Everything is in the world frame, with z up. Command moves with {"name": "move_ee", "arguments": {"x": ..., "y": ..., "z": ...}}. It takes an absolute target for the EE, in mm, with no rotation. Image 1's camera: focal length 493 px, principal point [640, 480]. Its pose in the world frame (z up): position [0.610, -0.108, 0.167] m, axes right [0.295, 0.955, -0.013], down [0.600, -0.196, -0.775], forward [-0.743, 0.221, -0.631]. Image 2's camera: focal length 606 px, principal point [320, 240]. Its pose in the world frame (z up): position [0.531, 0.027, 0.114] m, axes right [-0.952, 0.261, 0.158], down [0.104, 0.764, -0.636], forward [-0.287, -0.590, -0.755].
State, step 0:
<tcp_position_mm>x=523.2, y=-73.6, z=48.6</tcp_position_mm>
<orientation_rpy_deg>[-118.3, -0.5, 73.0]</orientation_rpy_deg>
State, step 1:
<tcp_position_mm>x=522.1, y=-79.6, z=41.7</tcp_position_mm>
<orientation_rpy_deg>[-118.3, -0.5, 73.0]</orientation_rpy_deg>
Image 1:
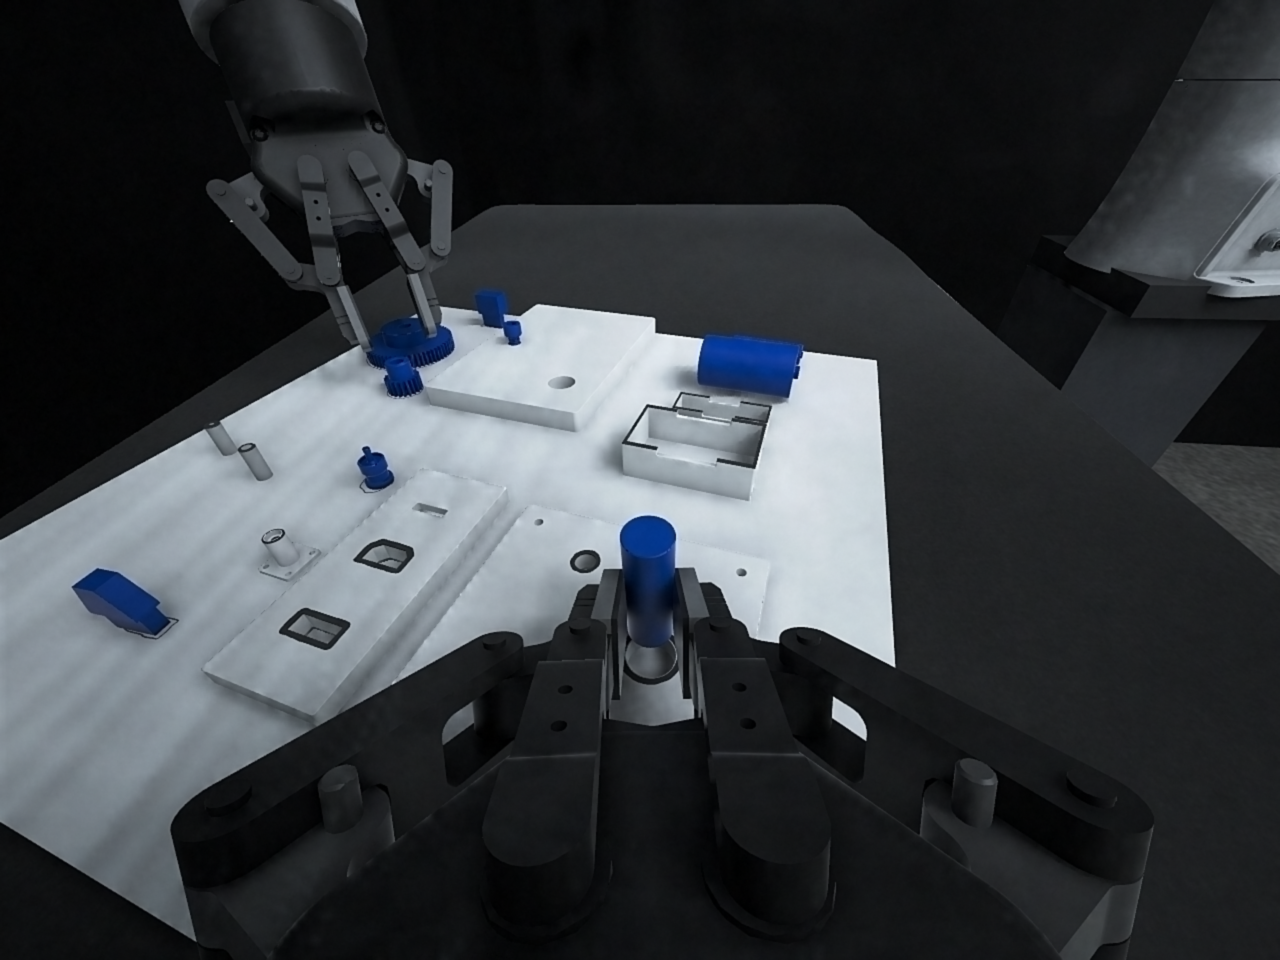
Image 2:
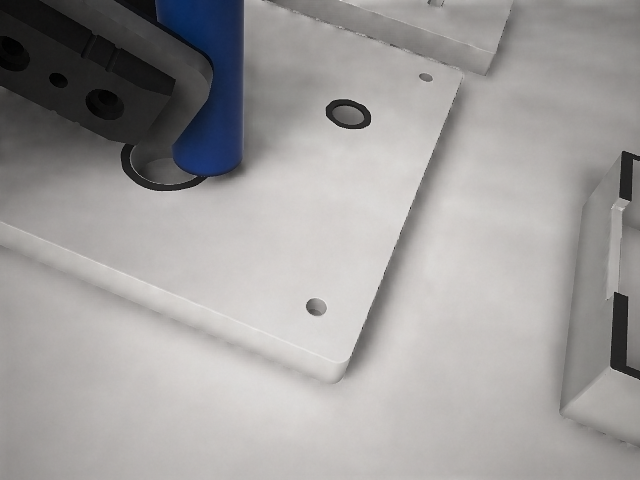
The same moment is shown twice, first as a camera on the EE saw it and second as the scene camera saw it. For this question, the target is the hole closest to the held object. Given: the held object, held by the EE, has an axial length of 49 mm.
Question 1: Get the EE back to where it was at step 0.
{"name": "move_ee", "arguments": {"x": 523.2, "y": -73.6, "z": 48.6}}
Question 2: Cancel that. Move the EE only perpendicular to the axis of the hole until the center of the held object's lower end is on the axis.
{"name": "move_ee", "arguments": {"x": 530.6, "y": -82.2, "z": 41.7}}
